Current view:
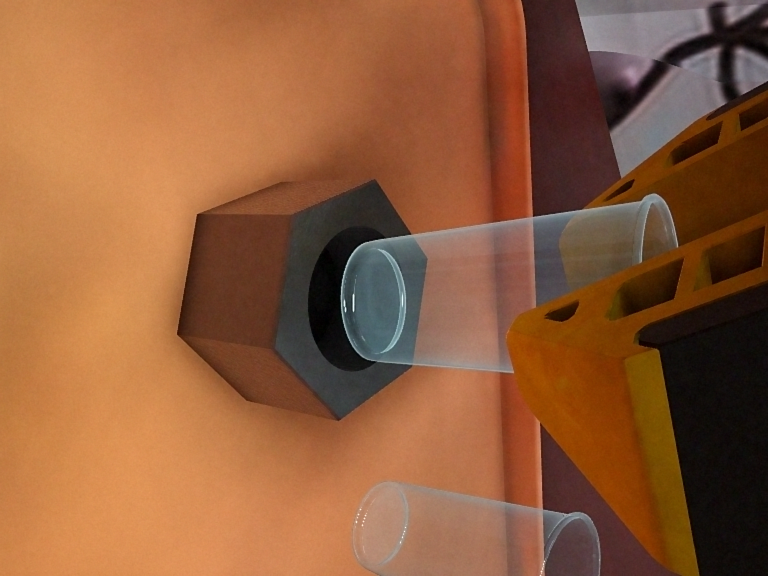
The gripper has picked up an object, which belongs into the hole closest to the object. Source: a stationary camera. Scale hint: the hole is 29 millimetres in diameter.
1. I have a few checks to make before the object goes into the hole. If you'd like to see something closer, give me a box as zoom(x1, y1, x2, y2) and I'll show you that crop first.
zoom(160, 70, 560, 470)
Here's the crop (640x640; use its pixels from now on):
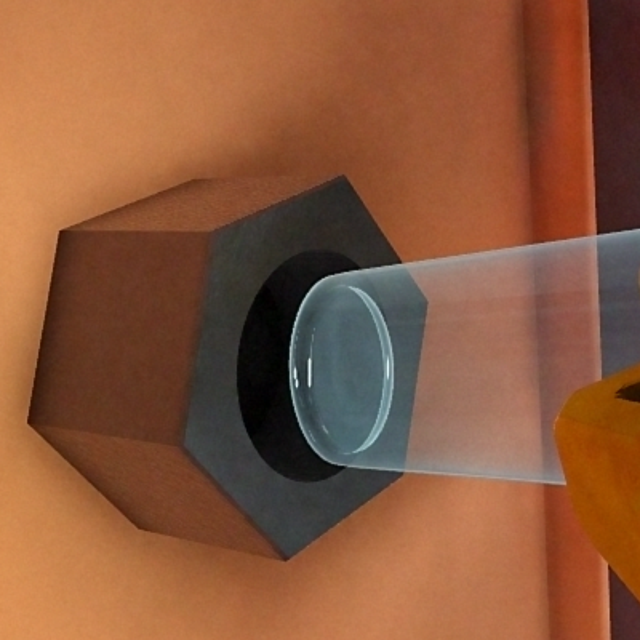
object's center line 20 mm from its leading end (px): (490, 365)
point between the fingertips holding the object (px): (612, 374)
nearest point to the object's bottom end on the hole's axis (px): (342, 368)
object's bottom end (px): (341, 369)
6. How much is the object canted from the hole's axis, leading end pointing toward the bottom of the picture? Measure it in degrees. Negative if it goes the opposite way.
6.1
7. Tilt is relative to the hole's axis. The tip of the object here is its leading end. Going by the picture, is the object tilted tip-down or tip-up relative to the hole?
tip-down
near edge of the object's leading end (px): (288, 363)
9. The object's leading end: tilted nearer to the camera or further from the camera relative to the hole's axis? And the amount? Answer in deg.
8.2 degrees nearer
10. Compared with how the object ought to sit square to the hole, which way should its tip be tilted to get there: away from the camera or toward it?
Away from the camera
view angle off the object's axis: 58.7 degrees
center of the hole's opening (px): (318, 366)
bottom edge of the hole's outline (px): (308, 482)
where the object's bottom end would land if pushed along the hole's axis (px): (318, 367)
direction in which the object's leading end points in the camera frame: [-0.86, 0.04, 0.51]
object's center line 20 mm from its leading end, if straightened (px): (477, 382)
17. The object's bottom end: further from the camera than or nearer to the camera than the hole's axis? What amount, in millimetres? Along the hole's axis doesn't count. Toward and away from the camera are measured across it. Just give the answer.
0.1 mm nearer
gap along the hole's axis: 3.8 mm
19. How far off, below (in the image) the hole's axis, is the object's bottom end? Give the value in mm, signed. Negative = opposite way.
0.2
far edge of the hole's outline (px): (389, 372)
